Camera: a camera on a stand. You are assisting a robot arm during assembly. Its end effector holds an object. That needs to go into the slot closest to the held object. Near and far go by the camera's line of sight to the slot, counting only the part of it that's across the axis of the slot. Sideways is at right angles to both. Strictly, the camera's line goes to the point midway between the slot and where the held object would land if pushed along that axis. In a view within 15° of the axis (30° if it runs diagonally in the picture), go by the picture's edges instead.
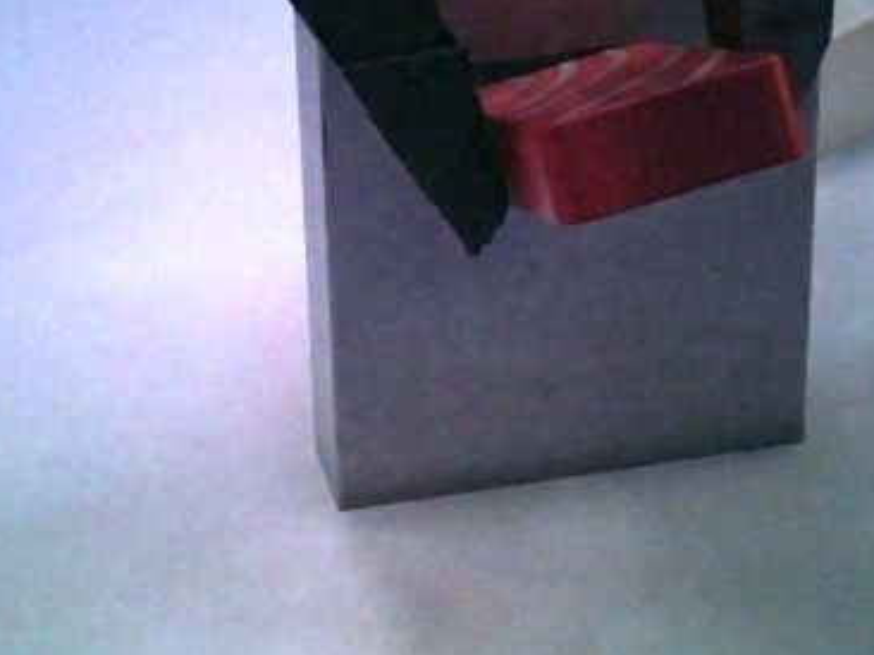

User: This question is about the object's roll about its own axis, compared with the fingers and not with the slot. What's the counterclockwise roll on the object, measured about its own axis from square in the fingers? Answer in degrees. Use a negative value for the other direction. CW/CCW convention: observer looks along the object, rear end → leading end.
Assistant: -1
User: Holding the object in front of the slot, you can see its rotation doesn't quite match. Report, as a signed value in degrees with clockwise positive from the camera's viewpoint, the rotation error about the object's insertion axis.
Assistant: -10 degrees
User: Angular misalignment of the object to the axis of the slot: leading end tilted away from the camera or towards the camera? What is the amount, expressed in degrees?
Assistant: away, 24 degrees
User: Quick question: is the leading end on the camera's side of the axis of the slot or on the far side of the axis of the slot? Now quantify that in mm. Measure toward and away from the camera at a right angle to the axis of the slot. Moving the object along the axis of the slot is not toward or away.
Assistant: far side, 0.5 mm
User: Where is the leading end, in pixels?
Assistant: (546, 113)
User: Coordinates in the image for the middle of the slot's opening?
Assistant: (540, 100)
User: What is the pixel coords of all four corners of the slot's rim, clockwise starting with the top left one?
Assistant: (428, 69), (650, 40), (649, 131), (430, 160)
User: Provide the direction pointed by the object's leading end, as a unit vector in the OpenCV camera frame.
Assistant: [-0.11, -0.10, 0.99]
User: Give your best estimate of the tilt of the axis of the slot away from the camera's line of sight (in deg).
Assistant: 30 degrees
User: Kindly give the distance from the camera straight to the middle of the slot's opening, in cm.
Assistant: 38.8 cm
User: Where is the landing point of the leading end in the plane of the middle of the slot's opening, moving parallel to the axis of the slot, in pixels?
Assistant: (541, 104)
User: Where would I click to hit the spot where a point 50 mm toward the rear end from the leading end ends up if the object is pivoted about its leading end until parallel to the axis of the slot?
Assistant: (666, 311)
